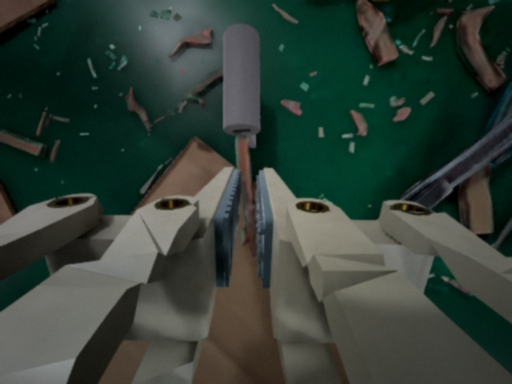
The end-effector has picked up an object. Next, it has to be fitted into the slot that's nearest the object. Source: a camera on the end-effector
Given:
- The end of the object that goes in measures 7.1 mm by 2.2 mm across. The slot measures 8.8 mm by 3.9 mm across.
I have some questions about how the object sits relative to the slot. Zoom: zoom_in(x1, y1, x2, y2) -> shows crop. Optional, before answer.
zoom_in(190, 120, 290, 220)
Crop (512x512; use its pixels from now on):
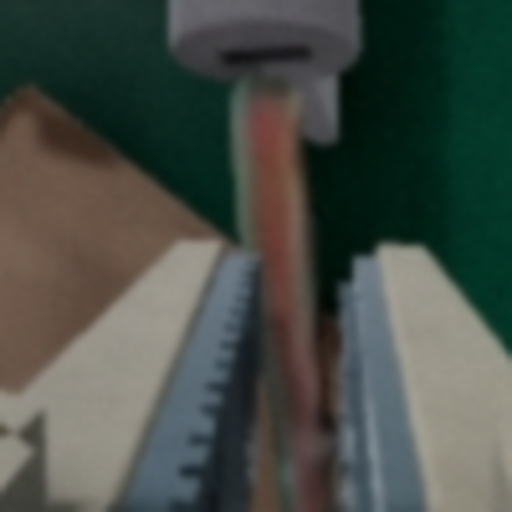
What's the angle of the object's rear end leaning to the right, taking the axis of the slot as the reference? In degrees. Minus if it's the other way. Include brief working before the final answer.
Leading end at (261, 72)
30 mm back along its center line: (294, 391)
If it were straight, that would be at (262, 393)
The difference has a component of 32.0 px to the right
At about 10.95 px/mm, that's 32.0 / 10.95 = 2.9 mm
Its rear end leans asin(2.9 / 30) = 6° that way, so its leading end points to the left
So: 6
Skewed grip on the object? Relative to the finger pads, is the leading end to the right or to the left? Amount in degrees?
left, 7°
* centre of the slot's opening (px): (265, 55)
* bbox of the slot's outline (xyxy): [215, 45, 315, 65]
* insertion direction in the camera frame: [-0.01, -1.00, 0.08]
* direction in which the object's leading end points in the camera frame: [-0.11, -0.99, 0.06]
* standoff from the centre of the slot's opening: 2.2 mm
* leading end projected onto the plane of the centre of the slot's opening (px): (261, 49)
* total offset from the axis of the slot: 1.7 mm
